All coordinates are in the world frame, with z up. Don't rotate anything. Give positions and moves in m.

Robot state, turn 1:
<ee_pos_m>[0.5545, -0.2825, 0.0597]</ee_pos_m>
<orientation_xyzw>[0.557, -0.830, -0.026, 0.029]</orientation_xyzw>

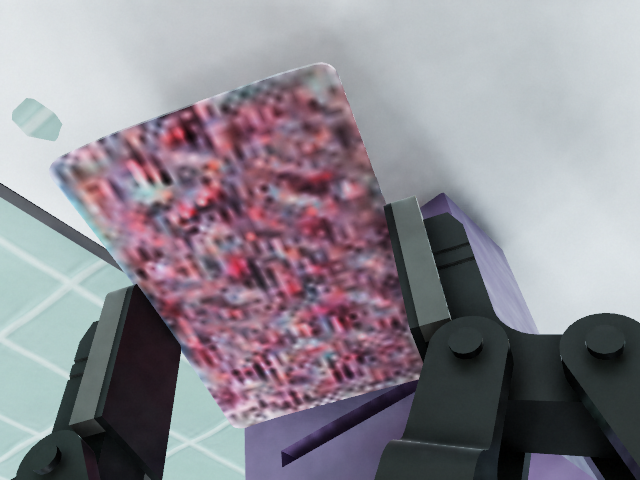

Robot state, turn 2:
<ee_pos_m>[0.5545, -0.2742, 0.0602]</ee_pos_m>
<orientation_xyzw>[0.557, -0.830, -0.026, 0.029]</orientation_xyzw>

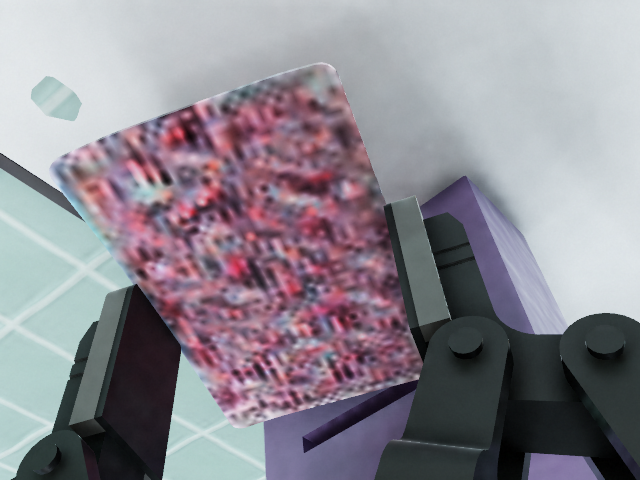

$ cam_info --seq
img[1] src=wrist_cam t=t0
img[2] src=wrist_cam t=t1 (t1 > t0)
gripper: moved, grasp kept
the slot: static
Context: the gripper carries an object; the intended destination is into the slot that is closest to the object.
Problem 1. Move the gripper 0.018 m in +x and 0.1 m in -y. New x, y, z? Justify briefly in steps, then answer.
Now at [0.5545, -0.2742, 0.0602]
Move by [0.0180, -0.1000, 0.0000]
x: 0.5545 + 0.0180 = 0.5725
y: -0.2742 - 0.1000 = -0.3742
z: 0.0602 + 0.0000 = 0.0602
Final answer: [0.5725, -0.3742, 0.0602]
